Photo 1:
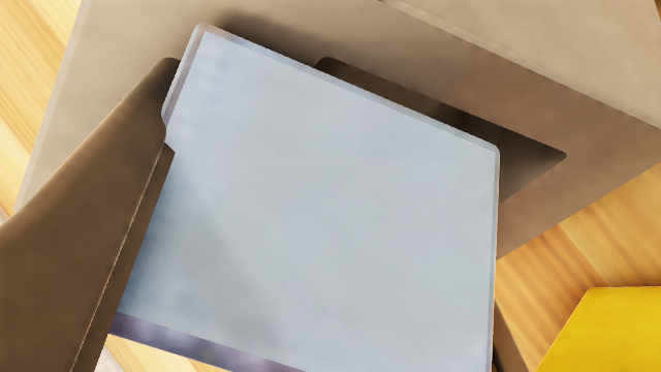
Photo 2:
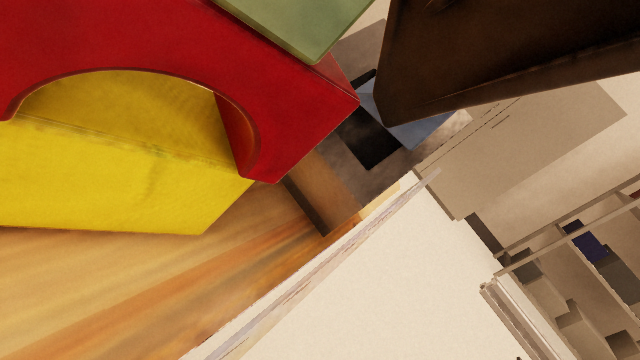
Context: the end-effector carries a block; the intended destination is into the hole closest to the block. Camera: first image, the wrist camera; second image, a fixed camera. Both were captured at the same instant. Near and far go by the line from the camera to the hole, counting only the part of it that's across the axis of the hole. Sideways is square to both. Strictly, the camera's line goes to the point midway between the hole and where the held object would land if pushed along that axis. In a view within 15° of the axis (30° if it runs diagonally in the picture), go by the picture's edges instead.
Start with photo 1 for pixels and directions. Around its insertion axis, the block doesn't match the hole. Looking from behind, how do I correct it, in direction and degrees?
Clockwise by 6°
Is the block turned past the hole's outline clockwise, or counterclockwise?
counterclockwise
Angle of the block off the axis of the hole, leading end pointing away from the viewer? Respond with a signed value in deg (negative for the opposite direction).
1
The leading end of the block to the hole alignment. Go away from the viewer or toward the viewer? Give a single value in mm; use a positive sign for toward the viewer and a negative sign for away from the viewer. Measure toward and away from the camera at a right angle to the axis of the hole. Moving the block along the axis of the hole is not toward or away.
-8.2
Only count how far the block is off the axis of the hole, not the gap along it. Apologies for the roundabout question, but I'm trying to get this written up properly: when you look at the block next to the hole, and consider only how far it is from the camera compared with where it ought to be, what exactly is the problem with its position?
It's too close to the camera
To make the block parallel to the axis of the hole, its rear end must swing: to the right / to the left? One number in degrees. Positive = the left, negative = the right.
-8
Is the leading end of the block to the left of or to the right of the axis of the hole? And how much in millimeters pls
8.2 mm left
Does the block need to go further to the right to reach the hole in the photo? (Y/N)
Y
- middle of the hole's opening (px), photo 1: [379, 179]
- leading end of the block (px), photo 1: [305, 157]
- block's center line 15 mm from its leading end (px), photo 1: [273, 286]
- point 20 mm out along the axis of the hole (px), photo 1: [380, 344]
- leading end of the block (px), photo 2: [402, 104]
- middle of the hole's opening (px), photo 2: [371, 116]
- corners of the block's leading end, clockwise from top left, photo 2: [348, 95], [395, 62], [450, 112], [410, 153]
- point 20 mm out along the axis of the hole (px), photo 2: [396, 82]
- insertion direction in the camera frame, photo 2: [-0.24, 0.34, 0.91]
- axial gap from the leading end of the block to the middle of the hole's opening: 3.1 mm
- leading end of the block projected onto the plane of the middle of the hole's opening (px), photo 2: [398, 109]
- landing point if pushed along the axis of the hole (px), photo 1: [306, 134]
